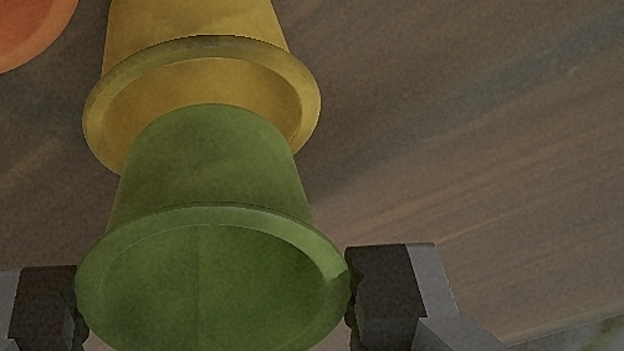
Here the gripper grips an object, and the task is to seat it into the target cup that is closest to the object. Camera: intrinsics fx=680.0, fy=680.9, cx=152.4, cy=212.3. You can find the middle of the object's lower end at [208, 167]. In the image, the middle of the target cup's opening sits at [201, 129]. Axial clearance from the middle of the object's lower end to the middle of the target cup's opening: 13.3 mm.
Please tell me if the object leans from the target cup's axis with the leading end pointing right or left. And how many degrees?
4° right
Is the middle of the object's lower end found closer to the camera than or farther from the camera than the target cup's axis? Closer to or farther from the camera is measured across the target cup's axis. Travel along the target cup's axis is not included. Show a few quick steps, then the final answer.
Leading end at [208, 167], target cup at [201, 129]
Gap along the axis ≈ 13.3 mm
Pushed straight in, it lands at [202, 119]
Its miss has a component of 9.4 px closer to the camera
Scale that way ≈ 2.64 px/mm
Offset = 9.4 / 2.64 = 3.6 mm
Answer: closer
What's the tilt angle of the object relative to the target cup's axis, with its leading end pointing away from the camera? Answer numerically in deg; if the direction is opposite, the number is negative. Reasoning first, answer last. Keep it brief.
If it were straight, the object would be seen about 56° from end-on
It's seen about 42° from end-on
Its back end leans 56 - 42 = 14° closer to the camera, so its leading end points farther from the camera
Answer: +14
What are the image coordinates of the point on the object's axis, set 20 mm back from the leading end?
[209, 234]
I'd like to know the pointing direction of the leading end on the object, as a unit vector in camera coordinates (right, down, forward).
[0.04, -0.71, 0.70]
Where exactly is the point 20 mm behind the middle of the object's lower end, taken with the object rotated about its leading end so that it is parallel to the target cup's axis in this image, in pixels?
[217, 247]
